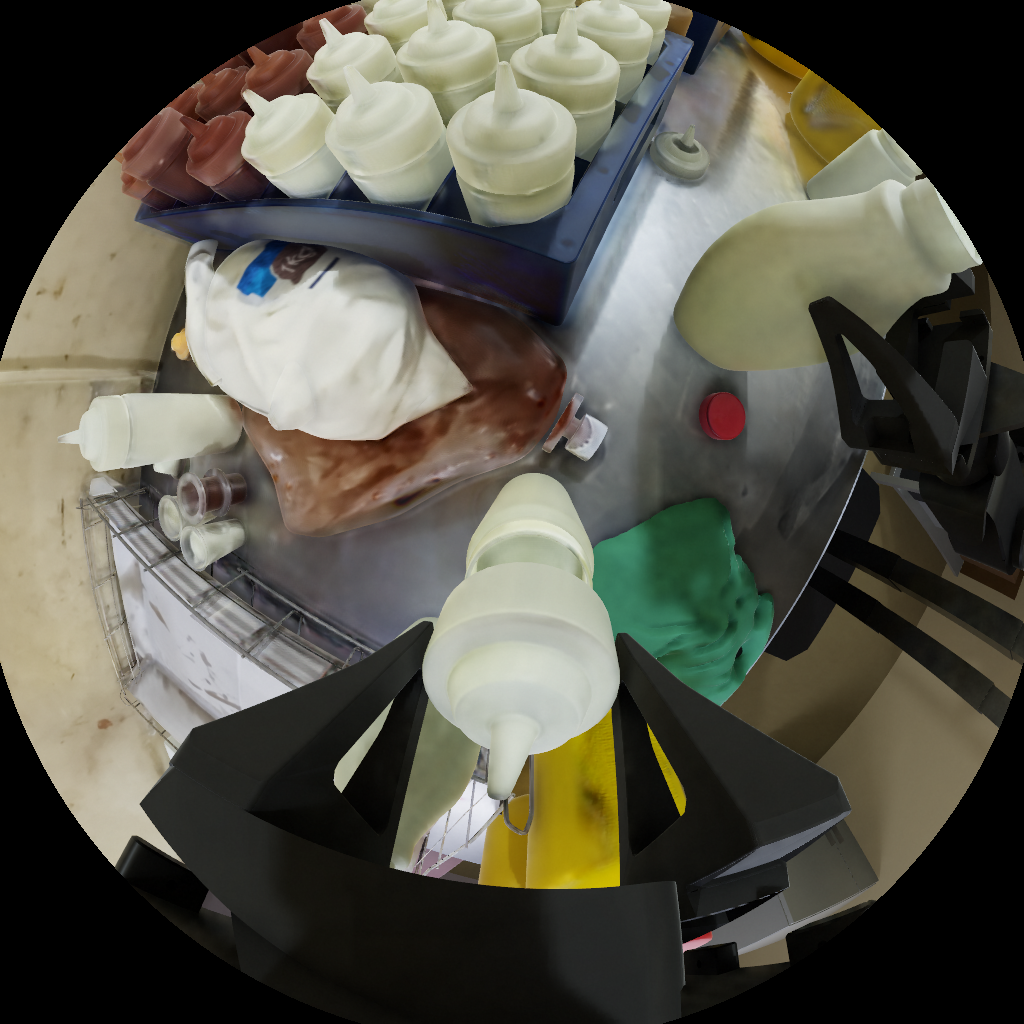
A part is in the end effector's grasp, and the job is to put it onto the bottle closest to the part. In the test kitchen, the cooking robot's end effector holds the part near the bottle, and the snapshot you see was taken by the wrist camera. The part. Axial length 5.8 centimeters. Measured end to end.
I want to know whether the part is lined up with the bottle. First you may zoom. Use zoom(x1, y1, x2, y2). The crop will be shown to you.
zoom(330, 534, 820, 1024)
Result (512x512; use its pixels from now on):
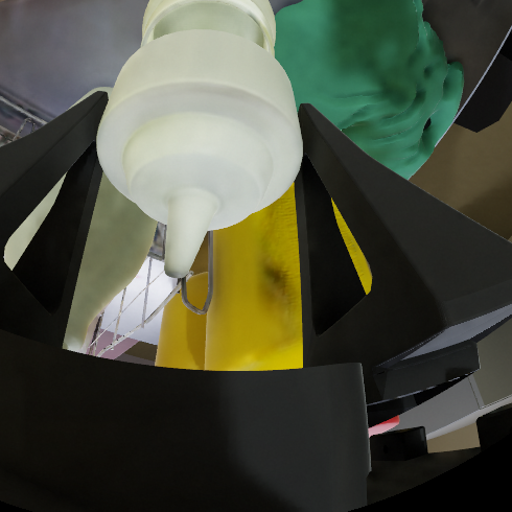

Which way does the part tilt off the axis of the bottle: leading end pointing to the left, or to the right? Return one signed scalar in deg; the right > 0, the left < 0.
0

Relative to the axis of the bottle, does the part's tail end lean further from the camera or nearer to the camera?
Further

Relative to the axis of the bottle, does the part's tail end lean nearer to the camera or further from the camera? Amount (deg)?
7° further

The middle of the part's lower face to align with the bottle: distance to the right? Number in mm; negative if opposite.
0.0

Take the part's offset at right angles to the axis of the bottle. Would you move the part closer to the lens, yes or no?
Yes

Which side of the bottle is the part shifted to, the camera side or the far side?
The far side, 2.8 mm.
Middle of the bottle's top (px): (206, 61)
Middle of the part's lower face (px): (203, 108)
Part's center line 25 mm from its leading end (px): (197, 169)
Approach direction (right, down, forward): [0.07, -0.21, 0.97]
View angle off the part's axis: 39°
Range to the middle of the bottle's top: 14.1 cm
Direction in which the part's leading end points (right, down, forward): [0.08, -0.33, 0.94]
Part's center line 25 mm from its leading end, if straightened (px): (198, 161)
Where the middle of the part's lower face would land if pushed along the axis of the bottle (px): (206, 68)
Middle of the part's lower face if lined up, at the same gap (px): (204, 100)
